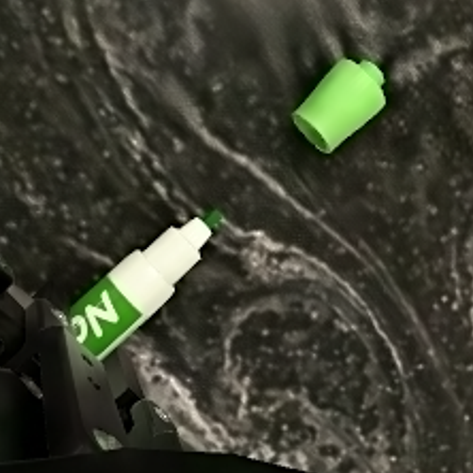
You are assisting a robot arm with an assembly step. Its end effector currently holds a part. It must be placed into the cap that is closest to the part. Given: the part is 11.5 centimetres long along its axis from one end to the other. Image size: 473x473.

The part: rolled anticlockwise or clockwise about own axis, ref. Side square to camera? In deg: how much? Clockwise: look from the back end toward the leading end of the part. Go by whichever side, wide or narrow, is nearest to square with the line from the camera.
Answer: Hard to tell from this view: somewhere between 35 degrees clockwise and 3 degrees anticlockwise. A closer look or another angle would help.
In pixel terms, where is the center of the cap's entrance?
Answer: (310, 133)
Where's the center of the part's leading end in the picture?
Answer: (218, 213)
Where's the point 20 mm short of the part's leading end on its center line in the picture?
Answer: (165, 262)
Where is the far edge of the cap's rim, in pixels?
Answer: (306, 137)
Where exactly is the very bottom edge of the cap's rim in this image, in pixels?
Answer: (325, 150)
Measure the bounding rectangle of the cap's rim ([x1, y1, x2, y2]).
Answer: [295, 117, 326, 150]
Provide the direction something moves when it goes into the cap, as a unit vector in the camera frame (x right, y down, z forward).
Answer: [0.73, -0.68, -0.04]
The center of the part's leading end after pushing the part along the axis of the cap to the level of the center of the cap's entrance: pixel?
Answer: (307, 127)
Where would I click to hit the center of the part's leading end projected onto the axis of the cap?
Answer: (222, 218)
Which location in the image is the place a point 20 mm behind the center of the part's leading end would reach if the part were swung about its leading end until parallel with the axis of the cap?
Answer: (165, 262)
